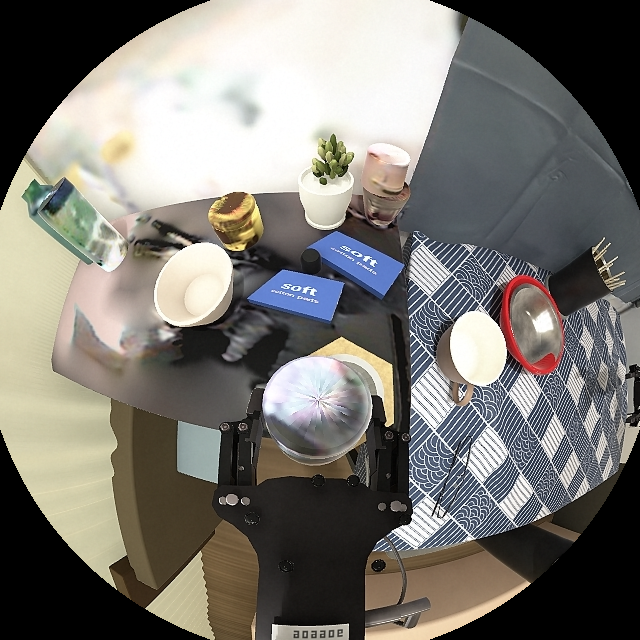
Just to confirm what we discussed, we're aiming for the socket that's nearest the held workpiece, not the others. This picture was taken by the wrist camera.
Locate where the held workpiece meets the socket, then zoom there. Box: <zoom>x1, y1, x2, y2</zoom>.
<zoom>230, 290, 430, 490</zoom>
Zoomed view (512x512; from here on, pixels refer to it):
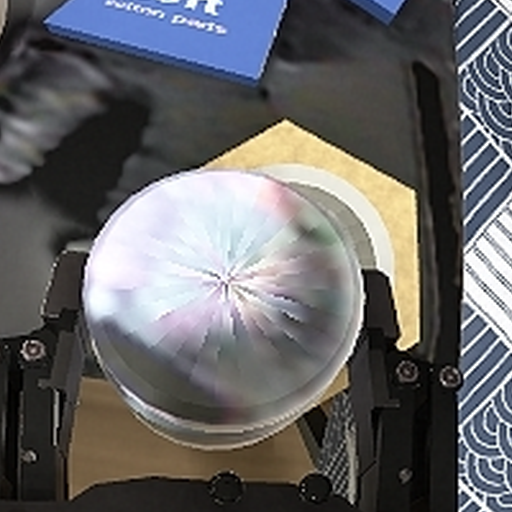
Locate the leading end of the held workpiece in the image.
[215, 345]
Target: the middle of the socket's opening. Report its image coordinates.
[287, 271]
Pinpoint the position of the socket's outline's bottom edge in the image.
[288, 360]
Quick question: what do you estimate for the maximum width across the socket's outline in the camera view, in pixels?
180 px
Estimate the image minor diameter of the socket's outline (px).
176 px
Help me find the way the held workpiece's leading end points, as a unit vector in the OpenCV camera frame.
[-0.07, 0.67, 0.74]
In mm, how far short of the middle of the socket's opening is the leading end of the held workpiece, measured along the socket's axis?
Can't tell exactly from nearly end-on: probably 32 to 53 mm. A look from the side would settle it.
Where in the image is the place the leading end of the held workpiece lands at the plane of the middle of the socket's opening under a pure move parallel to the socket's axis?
[218, 331]
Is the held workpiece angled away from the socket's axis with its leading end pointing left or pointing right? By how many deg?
Left, 4°
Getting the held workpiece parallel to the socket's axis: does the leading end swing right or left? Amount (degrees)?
Right, 4°
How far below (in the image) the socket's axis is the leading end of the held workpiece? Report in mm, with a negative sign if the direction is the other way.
20.9
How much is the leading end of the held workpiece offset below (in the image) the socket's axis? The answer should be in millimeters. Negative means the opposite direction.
20.9
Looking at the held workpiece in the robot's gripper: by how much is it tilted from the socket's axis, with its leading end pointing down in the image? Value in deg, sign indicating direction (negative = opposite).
24
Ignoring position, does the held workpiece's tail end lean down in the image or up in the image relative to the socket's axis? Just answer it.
Up
